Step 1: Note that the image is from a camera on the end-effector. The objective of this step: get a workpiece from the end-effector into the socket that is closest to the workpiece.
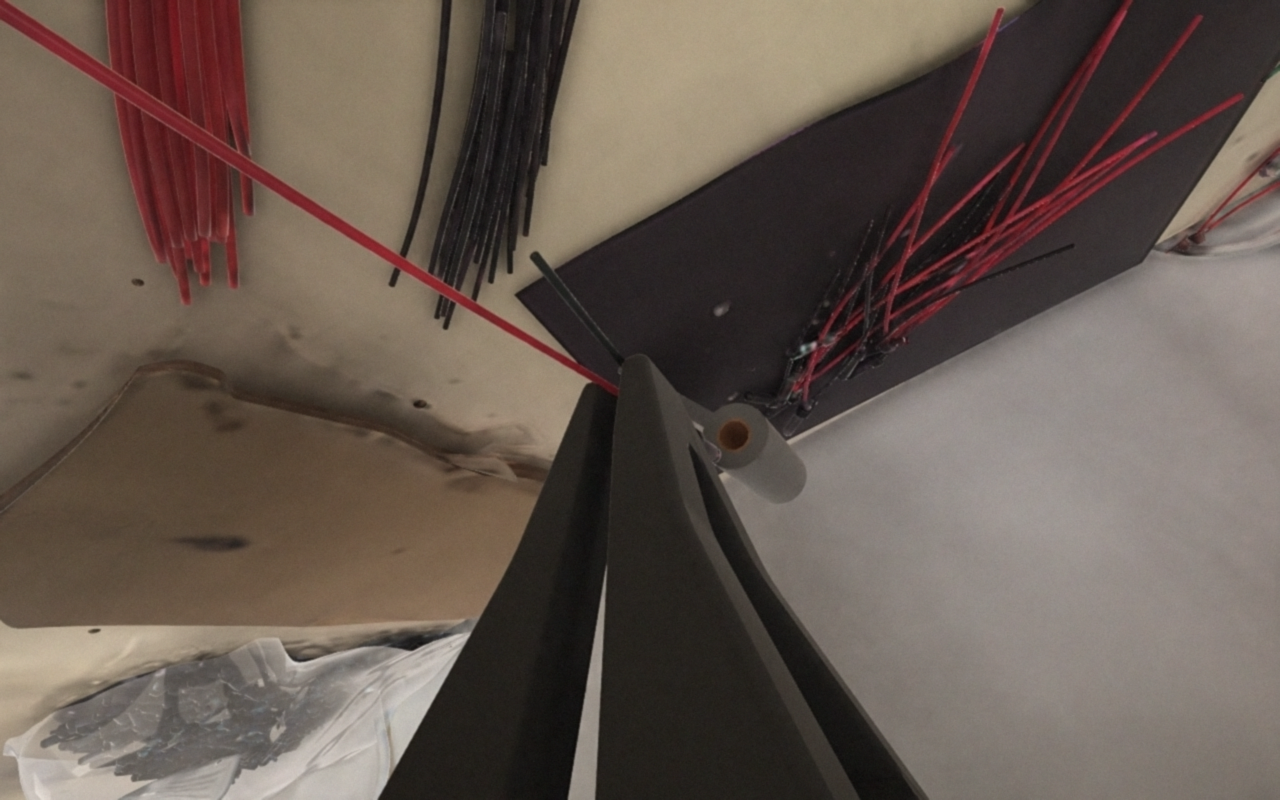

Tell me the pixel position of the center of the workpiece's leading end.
[714, 456]

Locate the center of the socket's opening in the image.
[733, 435]

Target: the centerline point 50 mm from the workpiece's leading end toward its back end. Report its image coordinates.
[584, 369]

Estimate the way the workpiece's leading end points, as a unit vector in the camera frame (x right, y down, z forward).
[0.49, 0.34, 0.80]

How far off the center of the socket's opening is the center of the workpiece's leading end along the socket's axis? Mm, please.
11.2 mm

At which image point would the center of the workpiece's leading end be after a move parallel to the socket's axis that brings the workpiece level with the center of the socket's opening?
[731, 469]

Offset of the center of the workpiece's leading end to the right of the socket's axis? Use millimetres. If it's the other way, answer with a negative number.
-1.1

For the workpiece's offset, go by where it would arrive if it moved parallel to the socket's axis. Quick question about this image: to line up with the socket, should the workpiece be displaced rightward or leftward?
It should be displaced rightward.

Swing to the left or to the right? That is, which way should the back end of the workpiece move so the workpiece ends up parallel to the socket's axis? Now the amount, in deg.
right, 1°

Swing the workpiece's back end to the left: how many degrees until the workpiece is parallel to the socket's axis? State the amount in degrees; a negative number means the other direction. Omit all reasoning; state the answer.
-1

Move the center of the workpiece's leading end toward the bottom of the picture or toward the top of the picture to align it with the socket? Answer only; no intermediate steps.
up

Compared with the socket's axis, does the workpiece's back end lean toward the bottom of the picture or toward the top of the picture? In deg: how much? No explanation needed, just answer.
down, 1°

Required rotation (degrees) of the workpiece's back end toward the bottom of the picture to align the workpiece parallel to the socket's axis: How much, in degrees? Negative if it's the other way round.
-1
